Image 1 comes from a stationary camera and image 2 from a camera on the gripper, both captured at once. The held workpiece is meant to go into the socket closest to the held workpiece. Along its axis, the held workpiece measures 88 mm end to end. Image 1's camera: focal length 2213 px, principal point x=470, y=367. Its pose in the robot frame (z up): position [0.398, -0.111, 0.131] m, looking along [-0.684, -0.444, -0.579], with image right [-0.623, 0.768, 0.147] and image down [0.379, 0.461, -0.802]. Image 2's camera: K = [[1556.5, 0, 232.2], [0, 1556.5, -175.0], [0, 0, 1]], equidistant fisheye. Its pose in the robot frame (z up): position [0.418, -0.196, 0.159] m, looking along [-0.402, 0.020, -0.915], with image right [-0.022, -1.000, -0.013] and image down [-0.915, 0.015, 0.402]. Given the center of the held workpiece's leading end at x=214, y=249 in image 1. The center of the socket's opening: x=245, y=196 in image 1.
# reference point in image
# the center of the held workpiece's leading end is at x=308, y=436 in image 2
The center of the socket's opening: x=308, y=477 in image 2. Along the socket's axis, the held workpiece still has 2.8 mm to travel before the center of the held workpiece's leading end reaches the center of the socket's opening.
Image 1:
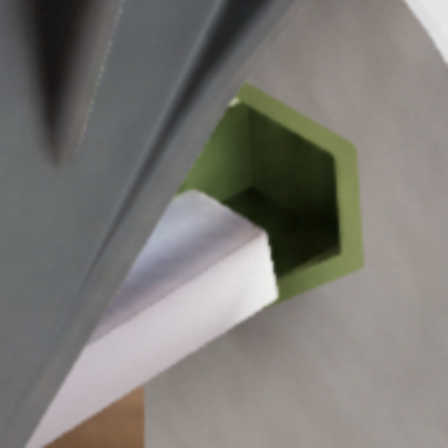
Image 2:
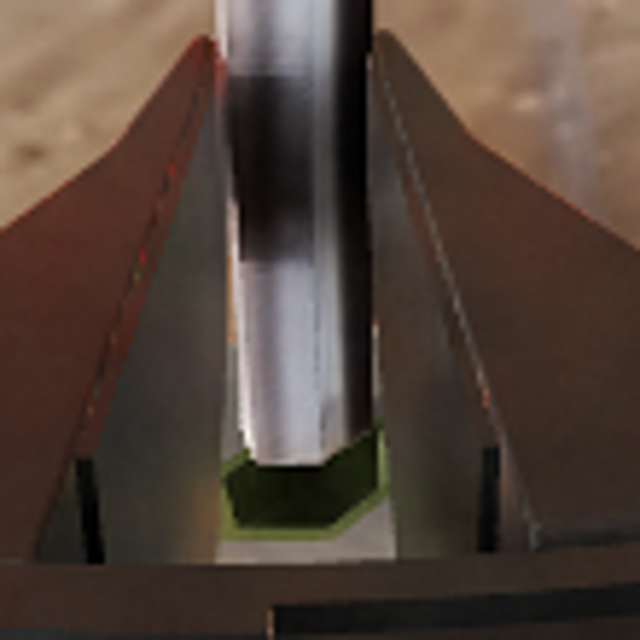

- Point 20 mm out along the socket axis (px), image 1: x=39, y=300
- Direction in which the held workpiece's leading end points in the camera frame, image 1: [0.60, -0.44, 0.67]
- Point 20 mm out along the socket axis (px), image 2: x=304, y=339
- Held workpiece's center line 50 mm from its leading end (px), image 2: x=290, y=18
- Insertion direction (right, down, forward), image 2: [0.05, 0.91, 0.40]
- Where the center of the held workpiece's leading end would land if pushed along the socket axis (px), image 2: x=309, y=453
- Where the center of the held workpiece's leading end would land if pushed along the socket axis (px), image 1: x=240, y=235
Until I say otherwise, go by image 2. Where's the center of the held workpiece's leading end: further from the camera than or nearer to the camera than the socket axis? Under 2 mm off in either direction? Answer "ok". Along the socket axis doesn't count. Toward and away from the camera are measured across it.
Further
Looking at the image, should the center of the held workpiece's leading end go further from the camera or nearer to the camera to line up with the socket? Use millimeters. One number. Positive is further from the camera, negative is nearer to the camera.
-3.4
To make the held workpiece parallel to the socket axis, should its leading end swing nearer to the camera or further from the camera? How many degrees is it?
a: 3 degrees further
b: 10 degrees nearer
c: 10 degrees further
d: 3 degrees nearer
a
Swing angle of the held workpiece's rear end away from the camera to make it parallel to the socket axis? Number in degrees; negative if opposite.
-3
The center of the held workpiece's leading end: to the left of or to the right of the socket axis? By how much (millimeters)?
Right, 0.1 mm
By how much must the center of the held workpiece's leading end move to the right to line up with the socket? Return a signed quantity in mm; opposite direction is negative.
-0.1
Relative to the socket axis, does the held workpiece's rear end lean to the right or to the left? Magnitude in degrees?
0 degrees
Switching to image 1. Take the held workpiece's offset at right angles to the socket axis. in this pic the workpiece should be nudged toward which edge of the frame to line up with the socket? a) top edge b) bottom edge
a
